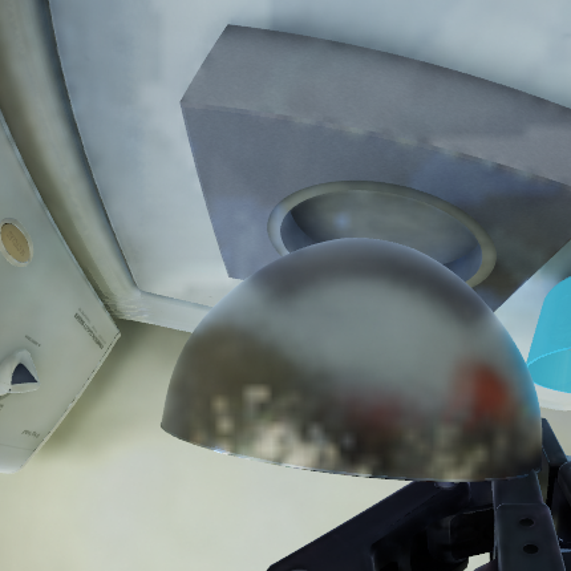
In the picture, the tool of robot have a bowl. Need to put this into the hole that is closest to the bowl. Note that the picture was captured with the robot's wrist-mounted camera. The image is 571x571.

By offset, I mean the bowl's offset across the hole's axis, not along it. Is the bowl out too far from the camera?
No

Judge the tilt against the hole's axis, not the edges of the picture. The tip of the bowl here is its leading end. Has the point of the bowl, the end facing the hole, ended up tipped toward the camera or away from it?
Toward the camera

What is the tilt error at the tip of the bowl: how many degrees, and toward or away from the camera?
12° toward the camera
